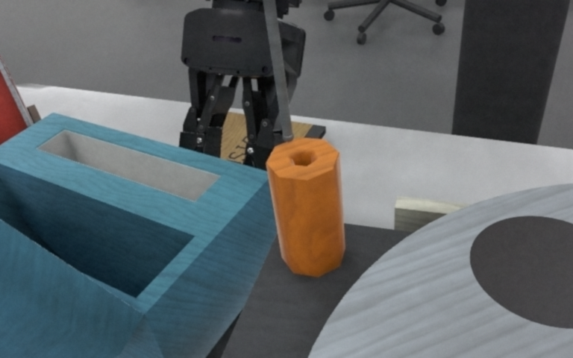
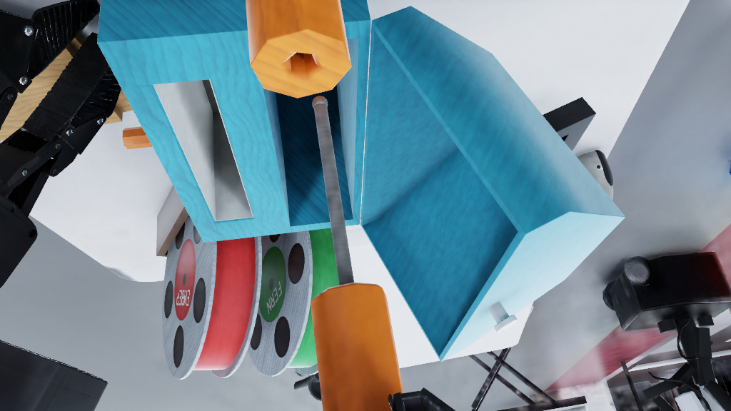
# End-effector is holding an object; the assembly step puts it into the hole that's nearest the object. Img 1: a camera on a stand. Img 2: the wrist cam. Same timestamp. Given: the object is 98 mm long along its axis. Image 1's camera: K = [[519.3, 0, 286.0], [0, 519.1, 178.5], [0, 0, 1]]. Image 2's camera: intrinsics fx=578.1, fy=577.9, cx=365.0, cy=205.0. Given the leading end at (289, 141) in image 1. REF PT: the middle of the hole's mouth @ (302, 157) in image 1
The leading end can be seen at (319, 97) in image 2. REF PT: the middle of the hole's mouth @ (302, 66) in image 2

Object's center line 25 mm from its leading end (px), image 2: (333, 191)
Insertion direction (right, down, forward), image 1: [0.11, 0.78, 0.61]
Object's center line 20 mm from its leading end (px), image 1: (280, 83)
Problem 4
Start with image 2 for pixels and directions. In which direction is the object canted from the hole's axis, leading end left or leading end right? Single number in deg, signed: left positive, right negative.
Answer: 0.7
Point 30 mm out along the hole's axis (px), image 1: (293, 71)
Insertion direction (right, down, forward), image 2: [-0.14, -0.88, 0.45]
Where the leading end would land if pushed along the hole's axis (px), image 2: (315, 72)
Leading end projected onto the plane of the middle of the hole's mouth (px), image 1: (291, 160)
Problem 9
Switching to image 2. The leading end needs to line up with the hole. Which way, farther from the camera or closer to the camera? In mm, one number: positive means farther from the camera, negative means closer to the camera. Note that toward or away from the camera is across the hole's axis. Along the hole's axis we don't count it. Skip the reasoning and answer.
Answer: -2
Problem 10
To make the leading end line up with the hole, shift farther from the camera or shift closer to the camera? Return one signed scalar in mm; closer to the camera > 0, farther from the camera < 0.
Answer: 2
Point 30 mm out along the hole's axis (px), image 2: (315, 176)
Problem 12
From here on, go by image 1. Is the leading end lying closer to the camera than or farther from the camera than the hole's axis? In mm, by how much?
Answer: 1 mm closer
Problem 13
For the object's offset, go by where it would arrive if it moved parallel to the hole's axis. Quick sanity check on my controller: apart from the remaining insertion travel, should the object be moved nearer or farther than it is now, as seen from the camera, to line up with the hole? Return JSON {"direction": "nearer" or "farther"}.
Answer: {"direction": "farther"}
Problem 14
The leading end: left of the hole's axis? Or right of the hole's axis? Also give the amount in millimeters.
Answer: 4 mm left
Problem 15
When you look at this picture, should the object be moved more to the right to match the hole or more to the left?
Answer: right
